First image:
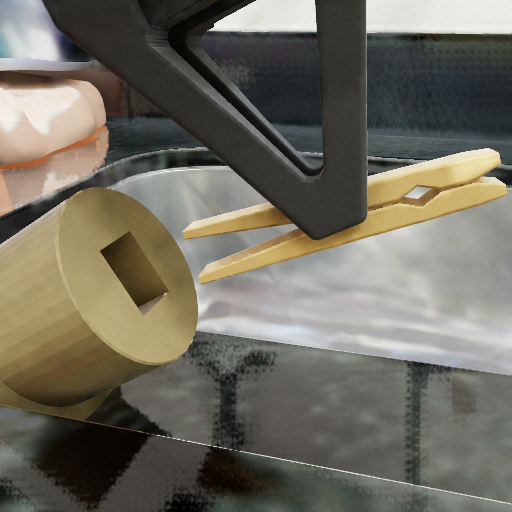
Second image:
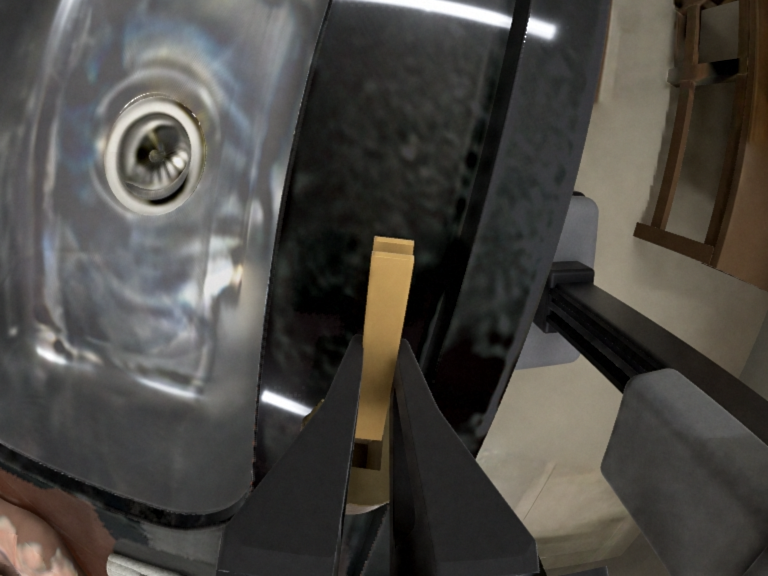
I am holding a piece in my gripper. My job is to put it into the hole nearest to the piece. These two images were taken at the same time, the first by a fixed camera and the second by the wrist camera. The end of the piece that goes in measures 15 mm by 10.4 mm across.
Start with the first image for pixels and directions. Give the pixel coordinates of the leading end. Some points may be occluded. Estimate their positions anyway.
(196, 252)

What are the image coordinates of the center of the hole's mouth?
(136, 272)

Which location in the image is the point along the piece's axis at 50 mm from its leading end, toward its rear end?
(380, 203)

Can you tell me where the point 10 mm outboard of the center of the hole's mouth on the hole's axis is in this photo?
(162, 257)

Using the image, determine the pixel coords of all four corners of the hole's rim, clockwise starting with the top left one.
(99, 250), (129, 230), (169, 291), (143, 316)

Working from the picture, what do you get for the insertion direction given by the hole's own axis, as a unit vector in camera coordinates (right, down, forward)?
[-0.80, 0.41, 0.43]

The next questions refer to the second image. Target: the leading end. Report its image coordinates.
(369, 423)

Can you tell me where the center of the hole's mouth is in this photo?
(363, 444)

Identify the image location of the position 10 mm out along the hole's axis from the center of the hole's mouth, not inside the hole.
(368, 438)

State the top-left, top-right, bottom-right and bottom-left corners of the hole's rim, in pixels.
(347, 419), (384, 425), (380, 470), (341, 465)

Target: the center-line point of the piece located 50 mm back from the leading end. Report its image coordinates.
(382, 329)

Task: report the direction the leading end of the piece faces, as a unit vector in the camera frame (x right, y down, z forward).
[-0.10, 0.80, 0.59]

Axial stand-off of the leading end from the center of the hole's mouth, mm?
19 mm

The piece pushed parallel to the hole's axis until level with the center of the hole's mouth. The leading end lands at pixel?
(359, 436)

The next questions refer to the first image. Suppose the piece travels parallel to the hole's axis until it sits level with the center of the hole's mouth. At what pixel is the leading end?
(146, 279)

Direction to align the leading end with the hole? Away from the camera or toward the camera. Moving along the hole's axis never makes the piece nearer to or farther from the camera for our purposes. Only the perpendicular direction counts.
toward

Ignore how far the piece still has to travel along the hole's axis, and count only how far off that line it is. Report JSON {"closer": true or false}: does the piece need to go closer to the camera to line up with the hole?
{"closer": true}

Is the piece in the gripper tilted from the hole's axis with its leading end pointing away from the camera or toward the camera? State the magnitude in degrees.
toward, 11°

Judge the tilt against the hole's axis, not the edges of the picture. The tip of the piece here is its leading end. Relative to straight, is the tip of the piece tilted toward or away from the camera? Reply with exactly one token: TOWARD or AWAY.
TOWARD

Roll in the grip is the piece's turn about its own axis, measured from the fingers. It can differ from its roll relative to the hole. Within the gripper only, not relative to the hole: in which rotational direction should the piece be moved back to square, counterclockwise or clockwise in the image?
Counterclockwise

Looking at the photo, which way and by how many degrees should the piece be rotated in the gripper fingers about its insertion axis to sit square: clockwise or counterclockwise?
counterclockwise, 3°

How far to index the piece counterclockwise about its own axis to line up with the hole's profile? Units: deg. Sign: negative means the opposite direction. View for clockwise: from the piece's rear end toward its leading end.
1
